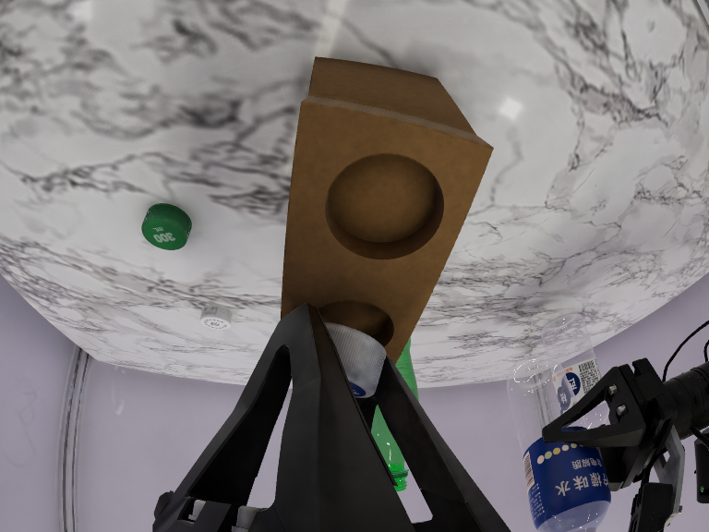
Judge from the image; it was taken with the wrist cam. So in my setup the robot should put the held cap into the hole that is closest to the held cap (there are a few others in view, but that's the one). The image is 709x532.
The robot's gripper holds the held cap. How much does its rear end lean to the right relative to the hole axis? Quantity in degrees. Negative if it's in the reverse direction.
-15
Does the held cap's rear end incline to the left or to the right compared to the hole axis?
left
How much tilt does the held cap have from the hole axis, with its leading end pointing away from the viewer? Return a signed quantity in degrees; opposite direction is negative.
-16
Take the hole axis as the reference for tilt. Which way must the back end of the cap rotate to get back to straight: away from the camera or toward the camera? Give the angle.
Toward the camera, 16°
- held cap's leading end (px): (344, 343)
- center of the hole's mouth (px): (350, 331)
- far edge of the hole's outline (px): (349, 356)
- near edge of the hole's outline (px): (351, 300)
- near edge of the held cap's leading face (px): (340, 324)
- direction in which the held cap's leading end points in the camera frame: [0.28, -0.77, 0.58]
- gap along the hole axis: 6 mm
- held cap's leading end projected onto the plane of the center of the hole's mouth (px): (344, 331)
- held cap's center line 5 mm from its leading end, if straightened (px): (343, 355)
